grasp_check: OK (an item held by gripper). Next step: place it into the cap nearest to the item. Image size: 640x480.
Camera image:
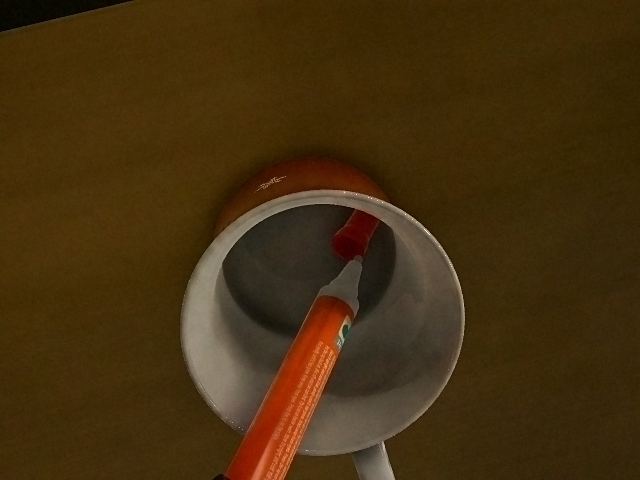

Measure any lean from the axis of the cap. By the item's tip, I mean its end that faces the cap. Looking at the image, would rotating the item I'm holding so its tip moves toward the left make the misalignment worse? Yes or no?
Yes

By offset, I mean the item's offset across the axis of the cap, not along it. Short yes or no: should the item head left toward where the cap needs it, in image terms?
Yes

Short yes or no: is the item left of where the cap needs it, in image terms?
No

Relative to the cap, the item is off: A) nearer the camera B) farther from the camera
A
